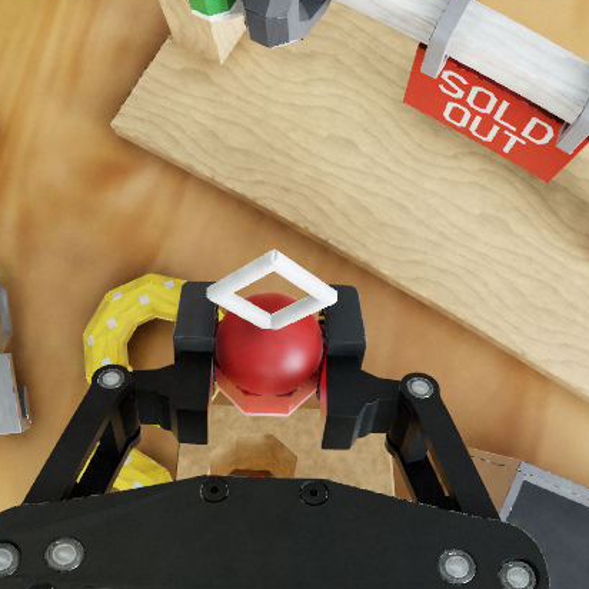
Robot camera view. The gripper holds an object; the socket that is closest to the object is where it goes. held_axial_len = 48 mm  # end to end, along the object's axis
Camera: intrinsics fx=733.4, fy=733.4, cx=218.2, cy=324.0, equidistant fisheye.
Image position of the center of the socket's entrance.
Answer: (252, 470)
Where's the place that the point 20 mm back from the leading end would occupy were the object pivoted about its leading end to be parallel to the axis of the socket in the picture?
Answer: (272, 307)
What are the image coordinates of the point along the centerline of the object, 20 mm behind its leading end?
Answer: (269, 330)
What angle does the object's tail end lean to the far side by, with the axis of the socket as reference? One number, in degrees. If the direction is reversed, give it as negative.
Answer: -16
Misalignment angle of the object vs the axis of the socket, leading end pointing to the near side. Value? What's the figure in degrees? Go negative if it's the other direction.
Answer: -16
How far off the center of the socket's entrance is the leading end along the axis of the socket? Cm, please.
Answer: 3.69 cm
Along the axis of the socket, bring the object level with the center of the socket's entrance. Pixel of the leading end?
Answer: (260, 455)
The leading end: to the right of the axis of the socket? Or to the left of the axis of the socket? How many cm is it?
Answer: 0.17 cm right
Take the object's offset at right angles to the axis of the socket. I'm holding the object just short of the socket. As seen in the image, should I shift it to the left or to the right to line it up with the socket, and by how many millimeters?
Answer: To the left, 1.7 mm
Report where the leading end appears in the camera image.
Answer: (267, 368)
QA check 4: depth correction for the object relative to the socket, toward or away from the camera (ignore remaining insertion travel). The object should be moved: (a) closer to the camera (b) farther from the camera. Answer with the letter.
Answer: a
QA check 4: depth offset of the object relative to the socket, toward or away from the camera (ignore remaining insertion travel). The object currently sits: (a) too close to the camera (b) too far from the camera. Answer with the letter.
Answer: b
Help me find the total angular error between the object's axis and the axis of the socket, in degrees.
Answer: 16
